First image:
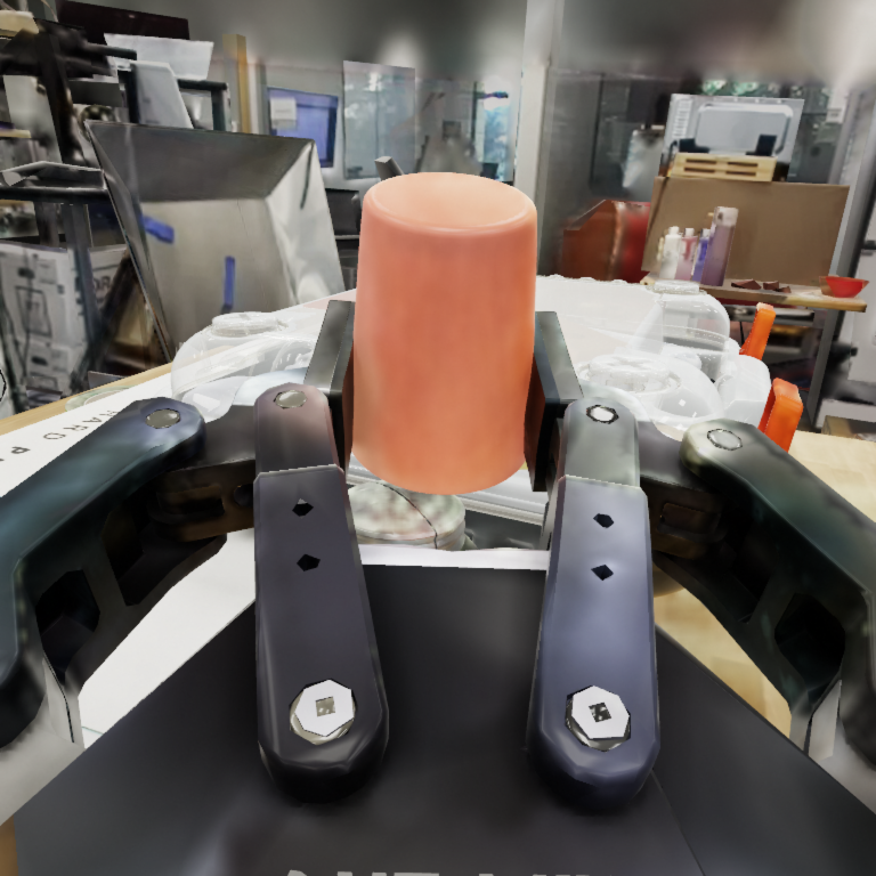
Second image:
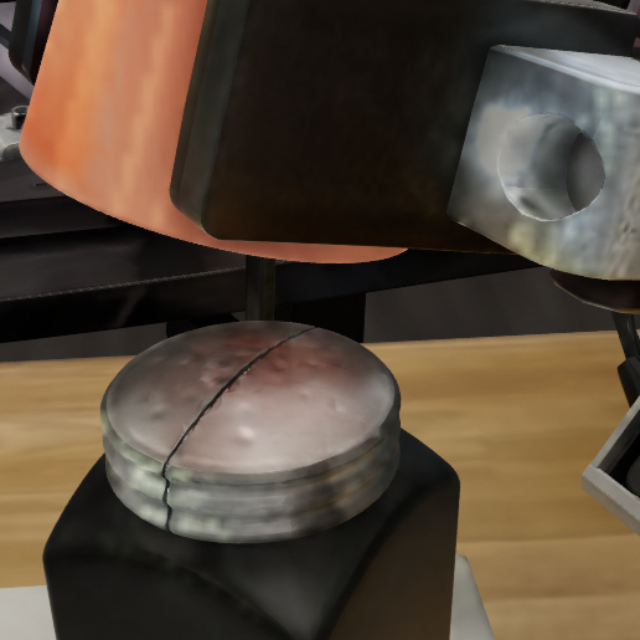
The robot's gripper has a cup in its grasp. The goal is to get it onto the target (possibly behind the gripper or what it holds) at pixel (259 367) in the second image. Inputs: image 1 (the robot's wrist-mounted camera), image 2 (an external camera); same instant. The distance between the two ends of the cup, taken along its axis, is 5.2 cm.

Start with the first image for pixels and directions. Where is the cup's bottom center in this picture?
(438, 433)
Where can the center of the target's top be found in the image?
(398, 497)
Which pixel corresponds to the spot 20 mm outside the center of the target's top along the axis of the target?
(400, 415)
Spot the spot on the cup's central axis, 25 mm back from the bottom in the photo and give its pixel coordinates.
(443, 335)
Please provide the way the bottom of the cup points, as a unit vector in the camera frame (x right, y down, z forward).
[-0.04, 0.78, 0.62]
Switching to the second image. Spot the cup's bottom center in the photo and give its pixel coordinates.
(219, 190)
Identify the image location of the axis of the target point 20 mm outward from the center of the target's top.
(258, 178)
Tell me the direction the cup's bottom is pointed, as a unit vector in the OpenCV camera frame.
[-0.22, 0.82, 0.52]
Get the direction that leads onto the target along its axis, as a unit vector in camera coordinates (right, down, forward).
[0.05, 0.78, 0.63]
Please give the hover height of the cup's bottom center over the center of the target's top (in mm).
15.8 mm
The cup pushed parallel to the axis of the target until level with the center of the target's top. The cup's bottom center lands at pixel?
(222, 332)
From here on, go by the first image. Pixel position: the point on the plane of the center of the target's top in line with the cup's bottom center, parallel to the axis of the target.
(435, 497)
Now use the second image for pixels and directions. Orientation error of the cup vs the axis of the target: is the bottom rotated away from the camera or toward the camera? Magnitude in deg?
Toward, 7.2°
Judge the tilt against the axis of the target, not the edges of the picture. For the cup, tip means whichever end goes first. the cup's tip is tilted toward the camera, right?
yes
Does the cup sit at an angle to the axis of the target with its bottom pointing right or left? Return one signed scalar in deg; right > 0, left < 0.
-15.5
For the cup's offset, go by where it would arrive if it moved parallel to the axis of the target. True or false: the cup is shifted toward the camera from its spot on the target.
False
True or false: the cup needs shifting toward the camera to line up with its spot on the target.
True
